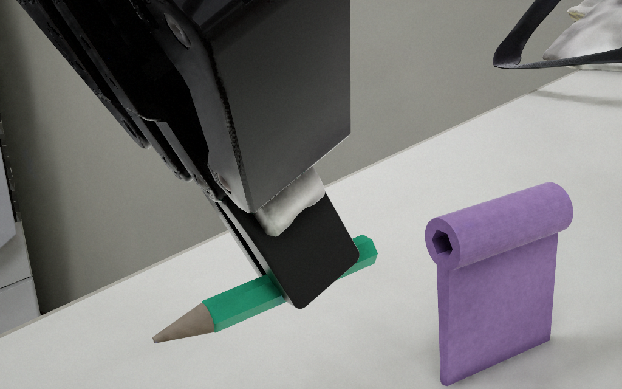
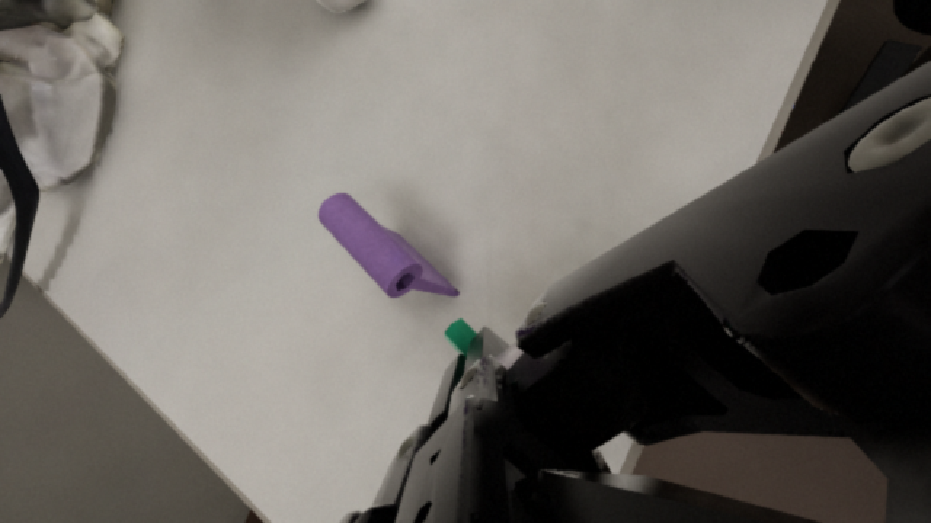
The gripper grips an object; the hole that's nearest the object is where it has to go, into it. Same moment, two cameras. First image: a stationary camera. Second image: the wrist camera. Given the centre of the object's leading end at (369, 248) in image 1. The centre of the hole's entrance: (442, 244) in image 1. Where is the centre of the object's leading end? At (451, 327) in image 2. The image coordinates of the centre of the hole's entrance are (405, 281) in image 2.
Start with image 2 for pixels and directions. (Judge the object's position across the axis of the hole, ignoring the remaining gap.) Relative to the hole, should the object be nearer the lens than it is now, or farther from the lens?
Farther
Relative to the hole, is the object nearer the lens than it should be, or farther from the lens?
Nearer
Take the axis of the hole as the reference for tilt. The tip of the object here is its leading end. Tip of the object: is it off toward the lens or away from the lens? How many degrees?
Toward the lens, 6.3°
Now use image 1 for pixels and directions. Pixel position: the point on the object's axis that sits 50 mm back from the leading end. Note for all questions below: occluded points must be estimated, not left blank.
(199, 320)
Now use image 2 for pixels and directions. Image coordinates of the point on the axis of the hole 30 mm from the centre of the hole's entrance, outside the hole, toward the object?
(462, 339)
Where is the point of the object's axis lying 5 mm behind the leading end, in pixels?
(463, 338)
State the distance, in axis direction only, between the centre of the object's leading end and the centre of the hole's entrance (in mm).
27.2 mm
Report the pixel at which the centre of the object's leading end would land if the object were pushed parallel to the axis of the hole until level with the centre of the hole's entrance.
(398, 272)
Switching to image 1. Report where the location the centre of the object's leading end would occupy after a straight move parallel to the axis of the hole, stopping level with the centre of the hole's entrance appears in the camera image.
(448, 222)
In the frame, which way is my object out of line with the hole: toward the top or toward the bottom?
top
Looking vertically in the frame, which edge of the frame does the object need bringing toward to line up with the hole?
The bottom edge
